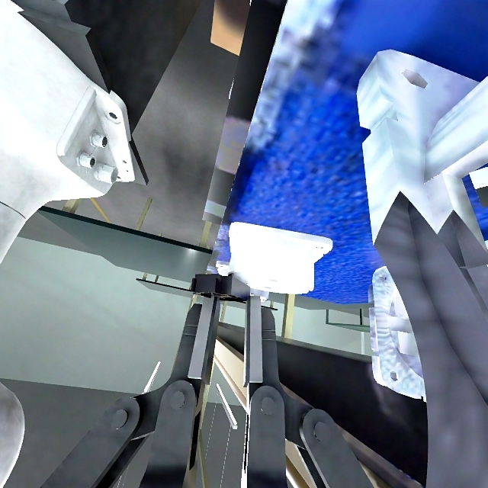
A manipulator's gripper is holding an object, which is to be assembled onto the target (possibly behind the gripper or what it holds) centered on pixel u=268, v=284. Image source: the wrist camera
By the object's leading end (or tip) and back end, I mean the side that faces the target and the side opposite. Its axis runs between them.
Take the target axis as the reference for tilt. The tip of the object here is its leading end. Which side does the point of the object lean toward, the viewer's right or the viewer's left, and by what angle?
The viewer's left, 7°

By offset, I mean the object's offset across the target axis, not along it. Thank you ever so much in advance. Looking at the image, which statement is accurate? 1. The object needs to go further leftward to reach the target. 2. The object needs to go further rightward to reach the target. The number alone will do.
2

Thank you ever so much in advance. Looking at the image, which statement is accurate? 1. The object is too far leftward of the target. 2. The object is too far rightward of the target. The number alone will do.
1

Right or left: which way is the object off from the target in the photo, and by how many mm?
Left, 21 mm
